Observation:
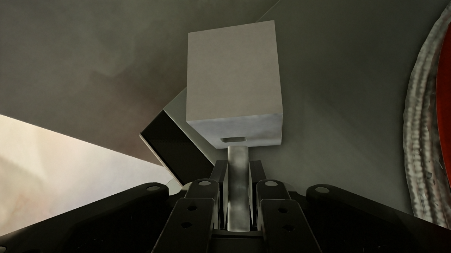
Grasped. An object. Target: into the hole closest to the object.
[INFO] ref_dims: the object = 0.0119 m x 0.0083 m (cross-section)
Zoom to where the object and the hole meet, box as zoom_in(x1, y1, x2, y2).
zoom_in(180, 90, 310, 220)
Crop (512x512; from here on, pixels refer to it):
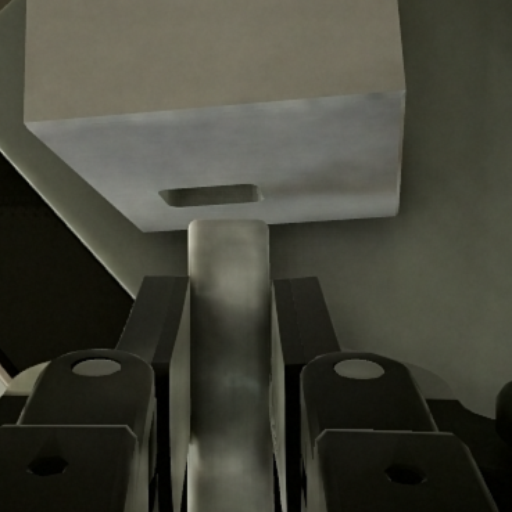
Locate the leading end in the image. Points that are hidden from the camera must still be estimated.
(227, 223)
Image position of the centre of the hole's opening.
(211, 196)
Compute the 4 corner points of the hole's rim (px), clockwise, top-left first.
(155, 190), (256, 183), (265, 201), (170, 207)
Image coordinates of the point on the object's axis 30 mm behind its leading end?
(229, 428)
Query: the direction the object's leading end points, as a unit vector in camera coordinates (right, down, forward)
[0.01, -0.96, 0.29]
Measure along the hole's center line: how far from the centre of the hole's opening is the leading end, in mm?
5.1 mm
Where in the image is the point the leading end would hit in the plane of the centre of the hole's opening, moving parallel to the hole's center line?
(226, 190)
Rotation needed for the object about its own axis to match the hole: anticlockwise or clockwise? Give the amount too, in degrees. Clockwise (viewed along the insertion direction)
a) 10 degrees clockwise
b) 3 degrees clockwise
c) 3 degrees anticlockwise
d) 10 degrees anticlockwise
d
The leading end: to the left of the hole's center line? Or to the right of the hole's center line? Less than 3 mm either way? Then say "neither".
neither
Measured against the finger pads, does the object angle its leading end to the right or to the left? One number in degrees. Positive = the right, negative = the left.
0
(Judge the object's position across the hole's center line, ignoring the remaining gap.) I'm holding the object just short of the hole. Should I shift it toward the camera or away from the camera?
I should shift it away from the camera.
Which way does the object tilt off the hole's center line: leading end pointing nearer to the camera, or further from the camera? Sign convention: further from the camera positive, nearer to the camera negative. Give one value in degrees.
0
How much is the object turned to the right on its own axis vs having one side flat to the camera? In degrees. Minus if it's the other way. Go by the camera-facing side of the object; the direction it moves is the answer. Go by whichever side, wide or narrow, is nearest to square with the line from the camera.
2
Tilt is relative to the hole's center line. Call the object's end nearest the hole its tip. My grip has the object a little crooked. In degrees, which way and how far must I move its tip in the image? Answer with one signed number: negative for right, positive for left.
2°
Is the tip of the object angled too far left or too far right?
Too far right
